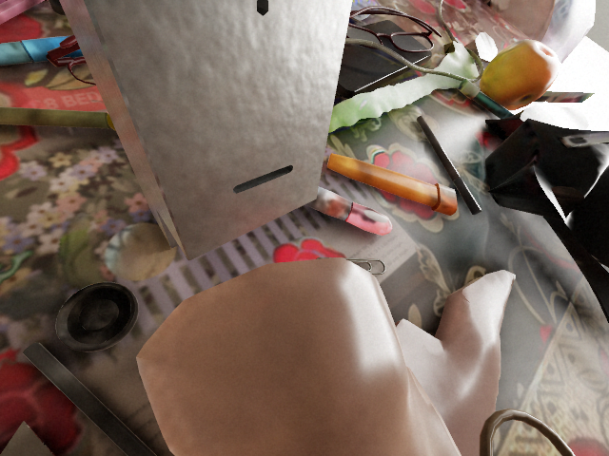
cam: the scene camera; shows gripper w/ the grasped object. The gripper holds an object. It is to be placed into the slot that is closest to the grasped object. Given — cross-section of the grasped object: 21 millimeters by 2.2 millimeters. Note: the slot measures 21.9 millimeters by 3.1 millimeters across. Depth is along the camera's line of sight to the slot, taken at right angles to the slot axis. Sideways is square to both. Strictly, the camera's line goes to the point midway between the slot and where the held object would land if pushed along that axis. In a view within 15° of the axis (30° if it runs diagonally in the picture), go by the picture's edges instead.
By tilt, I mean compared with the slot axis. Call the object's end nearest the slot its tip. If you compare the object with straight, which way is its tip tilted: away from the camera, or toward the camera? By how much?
Toward the camera, 2.7 degrees
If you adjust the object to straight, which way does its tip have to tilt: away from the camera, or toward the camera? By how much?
Away from the camera, 2.7 degrees
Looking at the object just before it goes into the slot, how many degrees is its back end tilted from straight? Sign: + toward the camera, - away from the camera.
-2.7°
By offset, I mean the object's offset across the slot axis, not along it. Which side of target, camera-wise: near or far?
Near.
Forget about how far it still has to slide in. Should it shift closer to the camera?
No
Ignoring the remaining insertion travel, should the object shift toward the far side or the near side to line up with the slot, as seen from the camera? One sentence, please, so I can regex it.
It should shift toward the far side.
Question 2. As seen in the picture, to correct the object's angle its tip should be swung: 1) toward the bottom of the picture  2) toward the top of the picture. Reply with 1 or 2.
1
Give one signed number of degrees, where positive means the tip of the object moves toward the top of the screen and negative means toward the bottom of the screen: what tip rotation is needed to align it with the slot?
-3.1
